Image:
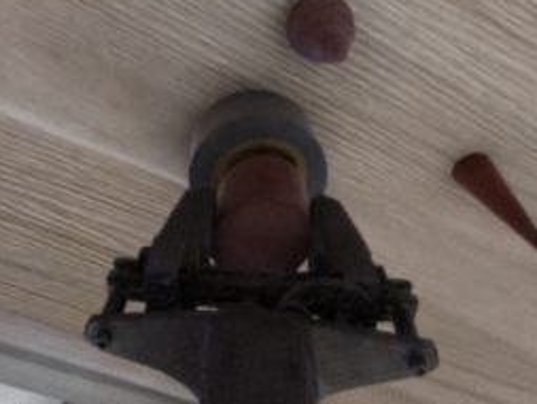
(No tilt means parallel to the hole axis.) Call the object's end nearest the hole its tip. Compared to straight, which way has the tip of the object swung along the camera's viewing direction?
Away from the camera

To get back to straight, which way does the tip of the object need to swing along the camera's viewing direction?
Toward the camera

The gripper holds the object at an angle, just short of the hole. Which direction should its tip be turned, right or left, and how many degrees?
Left, 4 degrees

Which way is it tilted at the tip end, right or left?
right

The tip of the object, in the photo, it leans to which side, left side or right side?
right

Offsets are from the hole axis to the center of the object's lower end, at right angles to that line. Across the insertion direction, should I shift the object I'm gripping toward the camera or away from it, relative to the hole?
I should shift it away from the camera.

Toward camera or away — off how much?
4.5 mm toward the camera.
